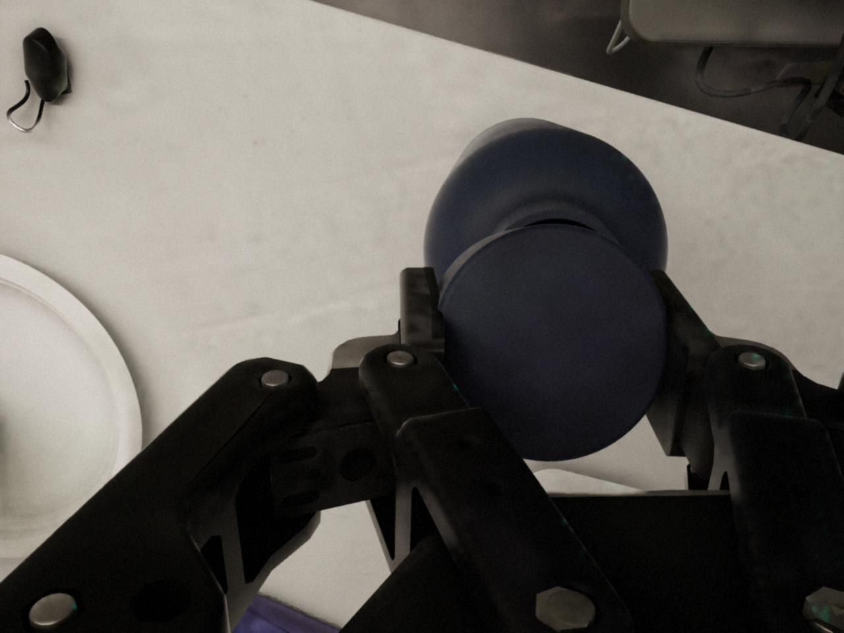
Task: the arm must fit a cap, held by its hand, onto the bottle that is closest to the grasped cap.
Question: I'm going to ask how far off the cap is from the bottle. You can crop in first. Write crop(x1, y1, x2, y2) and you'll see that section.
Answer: crop(360, 180, 700, 520)
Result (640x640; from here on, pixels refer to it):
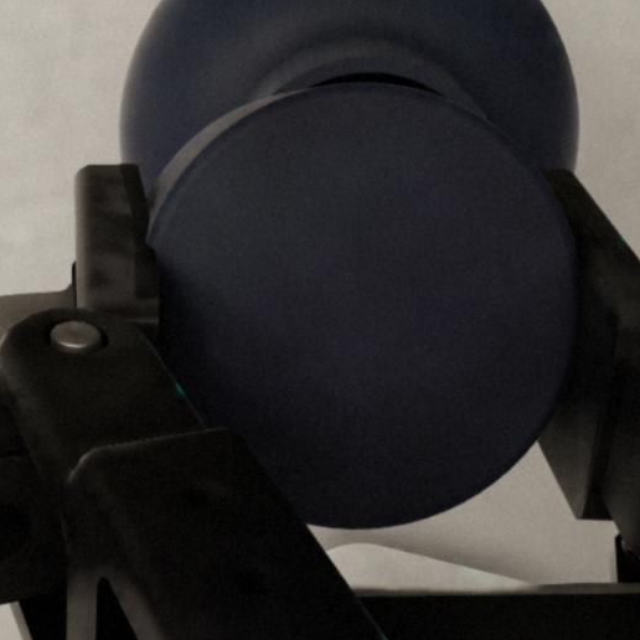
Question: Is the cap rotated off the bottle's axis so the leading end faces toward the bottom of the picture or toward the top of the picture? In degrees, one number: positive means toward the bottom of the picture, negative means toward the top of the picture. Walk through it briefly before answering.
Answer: Leading end at (316, 281)
20 mm back along its center line: (347, 300)
If it were straight, that would be at (325, 334)
The difference has a component of 32.6 px toward the top of the picture
At about 9.74 px/mm, that's 32.6 / 9.74 = 3.3 mm
Its tail end leans asin(3.3 / 20) = 9° that way, so its leading end points toward the bottom of the picture
So: 9
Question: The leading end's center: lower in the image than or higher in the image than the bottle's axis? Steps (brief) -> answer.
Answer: Leading end at (316, 281), bottle at (366, 196)
Gap along the axis ≈ 31.9 mm
Pushed straight on, it lands at (307, 217)
Its miss has a component of 21.7 px toward the bottom of the picture
Scale that way ≈ 7.52 px/mm
Offset = 21.7 / 7.52 = 2.9 mm
So: lower
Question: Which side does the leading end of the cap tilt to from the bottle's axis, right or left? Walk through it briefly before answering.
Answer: Leading end at (316, 281)
20 mm back along its center line: (347, 300)
If it were straight, that would be at (325, 334)
The difference has a component of 21.6 px right
At about 10.22 px/mm, that's 21.6 / 10.22 = 2.1 mm
Its tail end leans asin(2.1 / 20) = 6° that way, so its leading end points left
So: left
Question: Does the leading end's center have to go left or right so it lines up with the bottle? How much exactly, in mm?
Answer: right, 7.6 mm
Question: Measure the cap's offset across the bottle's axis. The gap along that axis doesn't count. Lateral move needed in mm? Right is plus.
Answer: 7.6 mm
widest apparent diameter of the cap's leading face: 382 px
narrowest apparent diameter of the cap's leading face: 375 px
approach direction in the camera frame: [0.08, -0.25, 0.97]
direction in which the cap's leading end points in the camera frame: [-0.03, -0.08, 1.00]
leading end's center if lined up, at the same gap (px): (387, 257)
